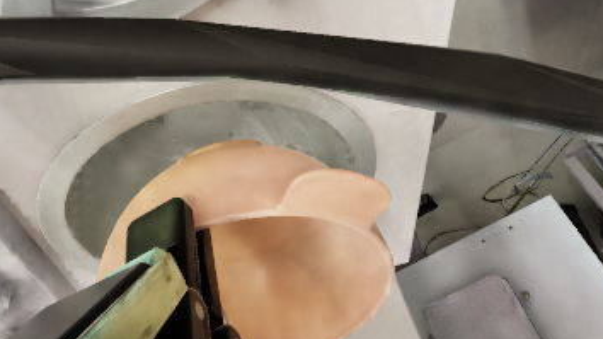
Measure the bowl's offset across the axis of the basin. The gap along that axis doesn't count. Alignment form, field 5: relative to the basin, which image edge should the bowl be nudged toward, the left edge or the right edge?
Left edge
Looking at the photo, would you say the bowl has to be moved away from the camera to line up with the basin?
Yes
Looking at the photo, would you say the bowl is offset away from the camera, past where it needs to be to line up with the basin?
No
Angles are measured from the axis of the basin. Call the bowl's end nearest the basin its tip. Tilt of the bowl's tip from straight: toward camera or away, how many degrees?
Away, 4°
